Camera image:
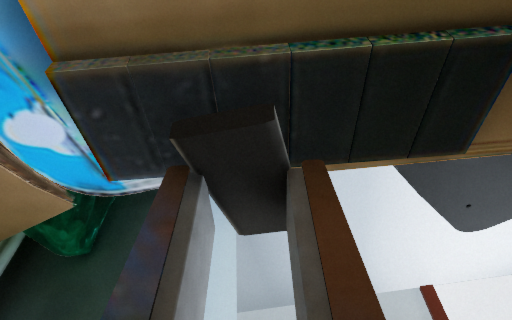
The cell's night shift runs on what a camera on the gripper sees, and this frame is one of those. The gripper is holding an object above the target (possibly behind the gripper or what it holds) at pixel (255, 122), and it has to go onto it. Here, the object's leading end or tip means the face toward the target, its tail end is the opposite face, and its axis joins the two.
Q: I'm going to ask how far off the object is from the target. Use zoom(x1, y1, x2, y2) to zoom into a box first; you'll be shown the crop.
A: zoom(90, 0, 400, 310)
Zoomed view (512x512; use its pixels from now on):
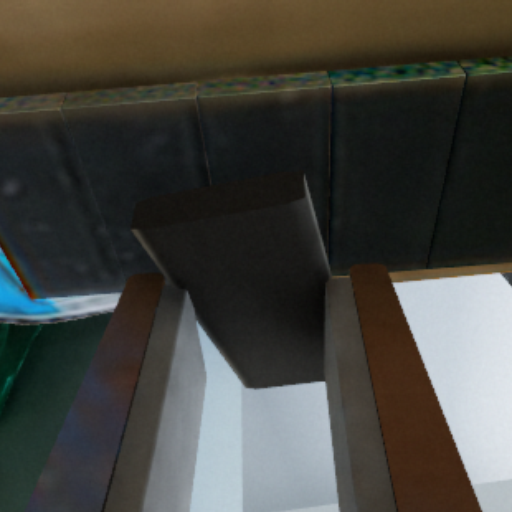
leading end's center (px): (267, 291)
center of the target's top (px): (272, 201)
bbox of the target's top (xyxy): [194, 83, 333, 286]
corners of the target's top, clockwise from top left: (194, 95), (333, 83), (328, 277), (228, 286)
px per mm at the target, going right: 5.8
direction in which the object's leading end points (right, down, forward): [-0.02, -0.80, 0.59]
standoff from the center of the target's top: 23 mm
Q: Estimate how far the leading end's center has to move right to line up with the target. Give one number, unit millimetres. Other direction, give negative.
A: 2
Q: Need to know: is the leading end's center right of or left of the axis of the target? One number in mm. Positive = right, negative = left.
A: -2
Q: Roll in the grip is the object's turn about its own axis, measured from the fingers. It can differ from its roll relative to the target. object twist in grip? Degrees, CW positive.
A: -11°
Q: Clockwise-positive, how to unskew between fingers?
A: +11°
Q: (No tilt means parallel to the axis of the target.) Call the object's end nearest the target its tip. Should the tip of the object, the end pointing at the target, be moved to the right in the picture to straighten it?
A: No
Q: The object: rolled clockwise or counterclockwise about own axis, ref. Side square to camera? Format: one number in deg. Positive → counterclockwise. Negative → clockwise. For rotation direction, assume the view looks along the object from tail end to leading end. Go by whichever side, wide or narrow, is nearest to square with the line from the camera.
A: 14
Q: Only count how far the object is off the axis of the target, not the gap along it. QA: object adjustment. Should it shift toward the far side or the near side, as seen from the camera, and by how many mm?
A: Far side, 3 mm
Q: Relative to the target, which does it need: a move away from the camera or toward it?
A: away
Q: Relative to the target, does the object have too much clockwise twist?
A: No.
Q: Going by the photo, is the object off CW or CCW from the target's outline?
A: It's off 11° CCW.
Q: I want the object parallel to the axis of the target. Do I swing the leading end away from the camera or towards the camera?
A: away
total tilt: 9°
